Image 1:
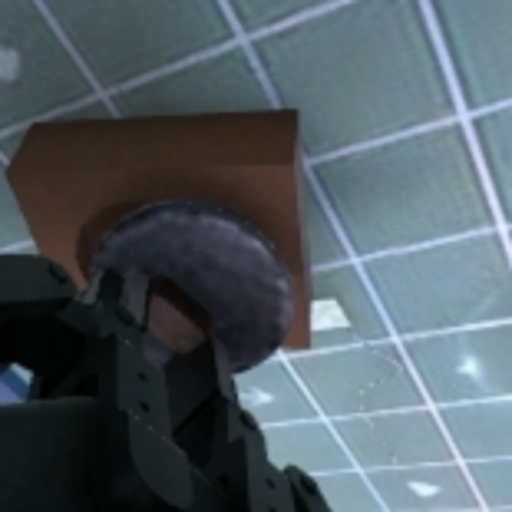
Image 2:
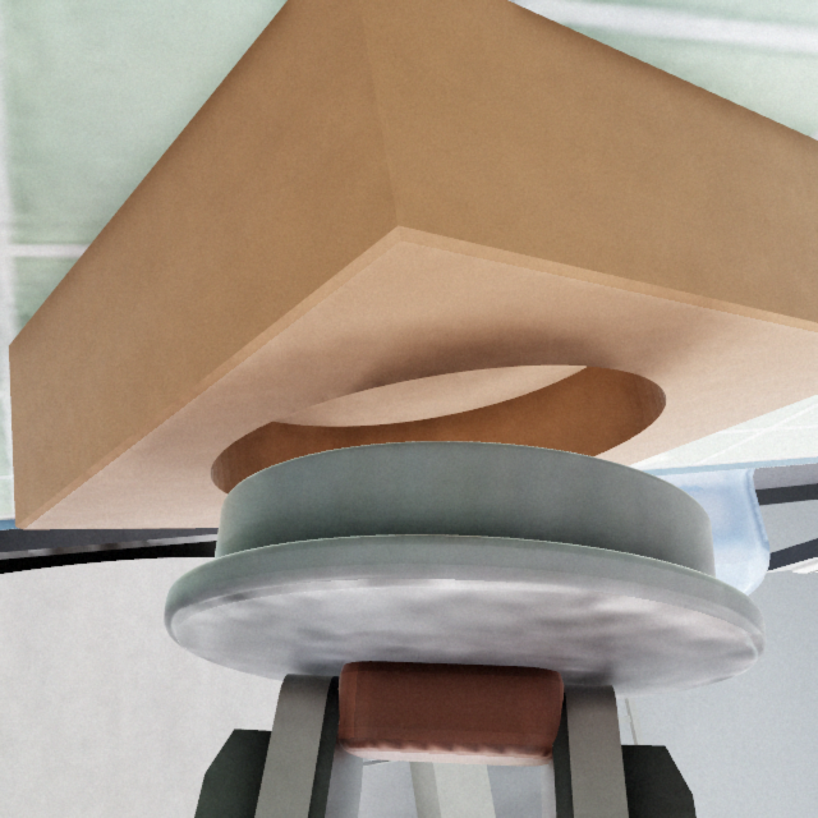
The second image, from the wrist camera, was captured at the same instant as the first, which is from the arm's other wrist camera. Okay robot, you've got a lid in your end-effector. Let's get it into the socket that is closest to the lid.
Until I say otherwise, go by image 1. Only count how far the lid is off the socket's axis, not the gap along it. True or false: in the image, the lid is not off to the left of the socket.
True
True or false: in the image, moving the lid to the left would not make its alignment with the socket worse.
True
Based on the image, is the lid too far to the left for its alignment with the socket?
No
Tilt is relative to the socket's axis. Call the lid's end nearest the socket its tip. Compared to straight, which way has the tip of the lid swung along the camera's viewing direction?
Away from the camera
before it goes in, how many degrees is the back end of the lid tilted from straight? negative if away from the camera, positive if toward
+12°
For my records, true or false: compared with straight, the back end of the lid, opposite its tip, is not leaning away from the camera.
True
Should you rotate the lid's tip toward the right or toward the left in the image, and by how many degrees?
Toward the left, 6°
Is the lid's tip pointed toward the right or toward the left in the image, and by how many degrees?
Toward the right, 6°
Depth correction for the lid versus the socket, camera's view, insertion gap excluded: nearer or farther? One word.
farther
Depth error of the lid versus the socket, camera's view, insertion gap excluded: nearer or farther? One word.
nearer
